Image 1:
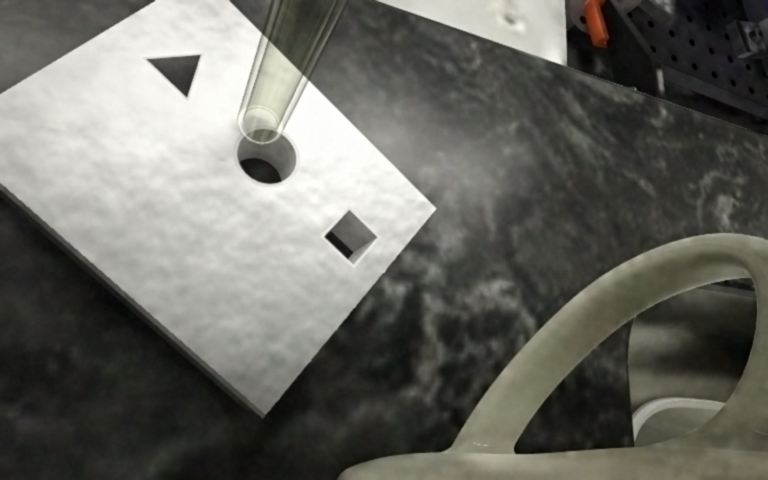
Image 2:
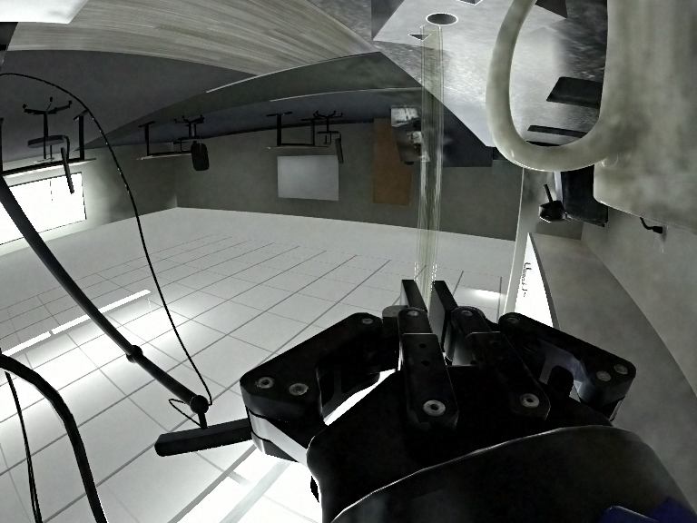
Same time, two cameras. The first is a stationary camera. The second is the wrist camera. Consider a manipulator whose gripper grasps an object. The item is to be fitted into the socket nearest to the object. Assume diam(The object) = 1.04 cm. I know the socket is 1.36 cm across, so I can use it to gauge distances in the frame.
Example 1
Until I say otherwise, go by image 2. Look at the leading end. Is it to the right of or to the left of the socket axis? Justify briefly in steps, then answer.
Leading end at [431, 27], socket at [441, 19]
Gap along the axis ≈ 3.0 mm
Pushed straight in, it lands at [430, 22]
Its miss has a component of 11.2 px to the left
Scale that way ≈ 2.11 px/mm
Offset = 11.2 / 2.11 = 5.3 mm
=> left

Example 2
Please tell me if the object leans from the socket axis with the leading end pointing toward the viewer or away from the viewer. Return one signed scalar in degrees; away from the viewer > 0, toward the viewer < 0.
1

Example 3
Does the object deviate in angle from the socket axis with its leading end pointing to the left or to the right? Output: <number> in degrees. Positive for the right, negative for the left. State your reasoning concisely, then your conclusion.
Leading end at [431, 27]
50 mm back along its center line: [432, 125]
If it were straight, that would be at [432, 125]
The difference has a component of 0.2 px to the right
At about 2.14 px/mm, that's 0.2 / 2.14 = 0.1 mm
Its tail end leans asin(0.1 / 50) = 0° that way
=> 0

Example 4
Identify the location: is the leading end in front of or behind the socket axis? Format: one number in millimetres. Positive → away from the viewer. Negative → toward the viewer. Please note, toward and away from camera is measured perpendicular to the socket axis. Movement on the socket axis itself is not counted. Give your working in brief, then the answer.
Image 2: leading end at [431, 27], socket at [441, 19]
Image 1: leading end at [260, 124], socket at [267, 156]
Let g be the gap along the axis, d the offset away from image 2's camera, and s the offset to the right in image 2
s ≈ -5.3 mm
In image 2 it looks 4.4 mm out along the axis: 0.91 g + 0.41 d + 0.01 s = 4.4
In image 1 it looks -4.3 mm across the axis (right is positive): -1.0 d + 0.06 s = -4.3
Solving: g = 3.1 mm, d = 4.0 mm
=> 4.0
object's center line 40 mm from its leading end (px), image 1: [303, 14]
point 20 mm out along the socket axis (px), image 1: [284, 117]
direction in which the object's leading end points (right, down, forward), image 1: [-0.40, 0.23, 0.89]
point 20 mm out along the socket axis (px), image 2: [443, 56]
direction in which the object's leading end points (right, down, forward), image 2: [0.01, -0.95, -0.30]
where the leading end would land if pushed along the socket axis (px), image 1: [258, 130]

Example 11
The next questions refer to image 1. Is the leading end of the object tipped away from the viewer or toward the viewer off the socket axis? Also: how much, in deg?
0°
